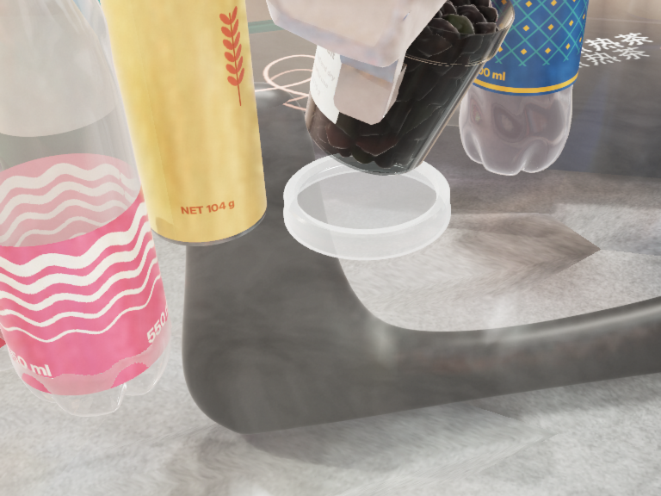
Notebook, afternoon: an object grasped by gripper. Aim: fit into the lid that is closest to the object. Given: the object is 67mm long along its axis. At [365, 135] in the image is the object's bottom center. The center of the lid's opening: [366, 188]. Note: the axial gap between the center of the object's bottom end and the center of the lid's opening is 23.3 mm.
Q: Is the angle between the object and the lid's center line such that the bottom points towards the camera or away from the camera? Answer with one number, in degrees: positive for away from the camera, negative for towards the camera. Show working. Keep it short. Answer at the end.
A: Bottom at [365, 135]
10 mm back along its center line: [373, 114]
If it were straight, that would be at [364, 112]
The difference has a component of 1.5 px towards the camera
At about 1.12 px/mm, that's 1.5 / 1.12 = 1.3 mm
Its tail end leans asin(1.3 / 10) = 7° that way, so its bottom points away from the camera
Final answer: 7
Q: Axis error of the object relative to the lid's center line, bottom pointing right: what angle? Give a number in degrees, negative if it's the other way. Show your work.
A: Bottom at [365, 135]
10 mm back along its center line: [373, 114]
If it were straight, that would be at [364, 112]
The difference has a component of 8.3 px right
At about 2.55 px/mm, that's 8.3 / 2.55 = 3.3 mm
Its tail end leans asin(3.3 / 10) = 19° that way, so its bottom points left
Final answer: -19
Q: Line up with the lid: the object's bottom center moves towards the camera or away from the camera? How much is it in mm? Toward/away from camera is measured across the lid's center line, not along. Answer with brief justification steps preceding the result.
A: Bottom at [365, 135], lid at [366, 188]
Gap along the axis ≈ 23.3 mm
Pushed straight in, it lands at [366, 185]
Its miss has a component of 3.4 px away from the camera
Scale that way ≈ 1.24 px/mm
Offset = 3.4 / 1.24 = 2.7 mm
Final answer: Towards, 2.7 mm
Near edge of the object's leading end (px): [363, 173]
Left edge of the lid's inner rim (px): [294, 190]
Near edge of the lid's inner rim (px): [367, 229]
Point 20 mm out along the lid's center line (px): [365, 145]
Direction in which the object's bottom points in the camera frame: [-0.28, 0.69, 0.67]
